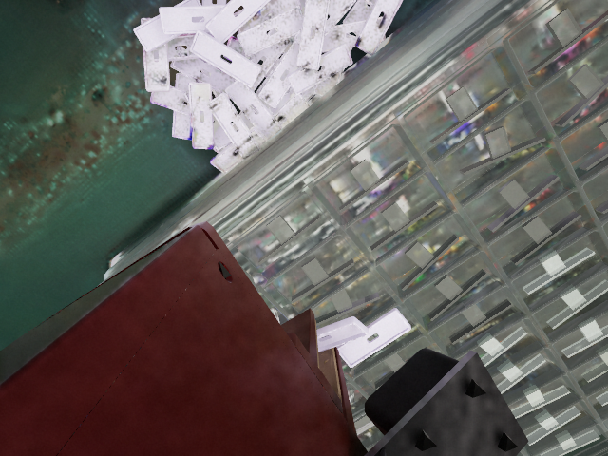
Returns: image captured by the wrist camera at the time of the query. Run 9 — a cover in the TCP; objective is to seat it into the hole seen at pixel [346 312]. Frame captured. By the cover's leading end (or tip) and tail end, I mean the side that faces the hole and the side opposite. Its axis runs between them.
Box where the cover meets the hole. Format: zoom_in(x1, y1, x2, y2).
zoom_in(190, 196, 450, 456)
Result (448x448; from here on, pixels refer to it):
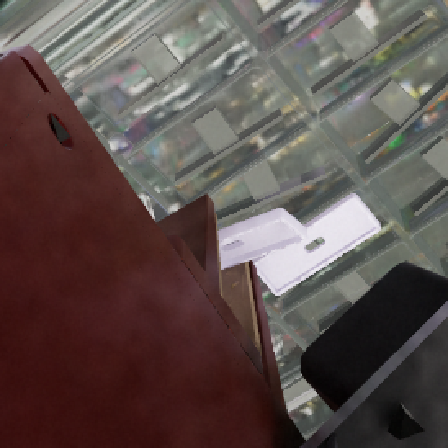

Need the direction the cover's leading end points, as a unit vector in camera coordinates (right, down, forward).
[0.03, -0.71, 0.71]

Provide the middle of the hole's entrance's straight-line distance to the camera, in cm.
19.0 cm

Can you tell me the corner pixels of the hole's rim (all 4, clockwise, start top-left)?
(182, 216), (311, 129), (356, 184), (230, 265)

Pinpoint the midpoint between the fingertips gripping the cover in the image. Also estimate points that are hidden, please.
(192, 255)

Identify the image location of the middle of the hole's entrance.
(269, 200)

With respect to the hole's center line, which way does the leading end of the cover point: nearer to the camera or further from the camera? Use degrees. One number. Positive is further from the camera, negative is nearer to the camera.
-20

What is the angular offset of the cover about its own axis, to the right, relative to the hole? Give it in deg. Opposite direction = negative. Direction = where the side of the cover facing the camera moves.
0

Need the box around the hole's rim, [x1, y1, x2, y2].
[182, 129, 356, 265]

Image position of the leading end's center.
(232, 239)
